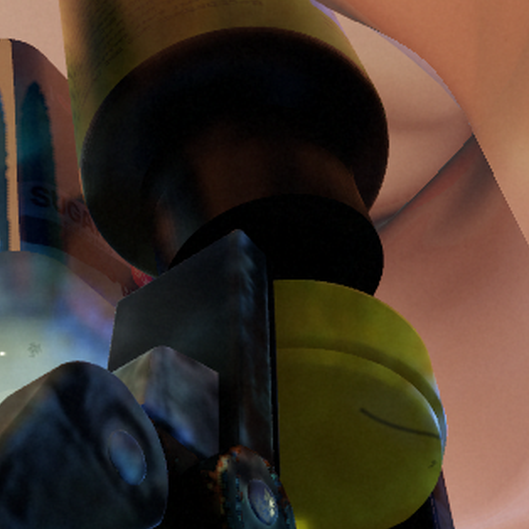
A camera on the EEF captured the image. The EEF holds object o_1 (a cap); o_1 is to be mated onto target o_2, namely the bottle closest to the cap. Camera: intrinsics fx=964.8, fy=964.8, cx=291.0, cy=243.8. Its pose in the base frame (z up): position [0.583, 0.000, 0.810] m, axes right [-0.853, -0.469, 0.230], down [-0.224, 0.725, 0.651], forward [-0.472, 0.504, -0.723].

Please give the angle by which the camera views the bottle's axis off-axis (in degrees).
46°
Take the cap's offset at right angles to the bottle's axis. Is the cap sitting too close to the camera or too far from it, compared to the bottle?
Too far
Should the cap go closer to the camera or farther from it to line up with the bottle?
Closer
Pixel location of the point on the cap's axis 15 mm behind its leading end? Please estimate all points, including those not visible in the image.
(294, 472)
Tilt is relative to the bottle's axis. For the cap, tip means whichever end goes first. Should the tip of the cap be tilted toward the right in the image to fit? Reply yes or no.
no
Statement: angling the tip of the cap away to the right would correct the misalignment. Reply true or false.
false
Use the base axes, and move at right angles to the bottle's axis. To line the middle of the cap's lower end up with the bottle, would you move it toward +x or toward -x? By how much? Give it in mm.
+x, 5.9 mm
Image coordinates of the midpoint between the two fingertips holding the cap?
(287, 366)
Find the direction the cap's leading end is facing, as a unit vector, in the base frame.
[-0.21, -0.04, -0.98]
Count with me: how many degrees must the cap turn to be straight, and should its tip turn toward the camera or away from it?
6 degrees, toward the camera.
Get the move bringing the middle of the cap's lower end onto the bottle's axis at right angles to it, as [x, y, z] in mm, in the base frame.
[5.9, -10.5, 0.0]
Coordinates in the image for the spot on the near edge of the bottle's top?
(250, 199)
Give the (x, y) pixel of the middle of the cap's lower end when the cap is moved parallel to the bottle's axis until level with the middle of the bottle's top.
(277, 341)
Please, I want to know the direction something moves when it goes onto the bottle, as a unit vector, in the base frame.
[0.00, 0.00, -1.00]
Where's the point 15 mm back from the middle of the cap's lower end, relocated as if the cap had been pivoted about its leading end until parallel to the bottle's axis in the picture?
(317, 474)
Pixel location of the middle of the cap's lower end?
(291, 387)
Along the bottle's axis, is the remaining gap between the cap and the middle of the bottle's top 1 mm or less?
No
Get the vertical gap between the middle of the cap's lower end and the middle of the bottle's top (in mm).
9.1 mm
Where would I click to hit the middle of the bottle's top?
(275, 282)
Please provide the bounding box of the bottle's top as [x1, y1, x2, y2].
[163, 193, 383, 360]
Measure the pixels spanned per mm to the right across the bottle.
7.1
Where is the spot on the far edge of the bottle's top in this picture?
(297, 353)
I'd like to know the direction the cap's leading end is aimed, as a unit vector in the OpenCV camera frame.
[-0.03, -0.62, 0.79]
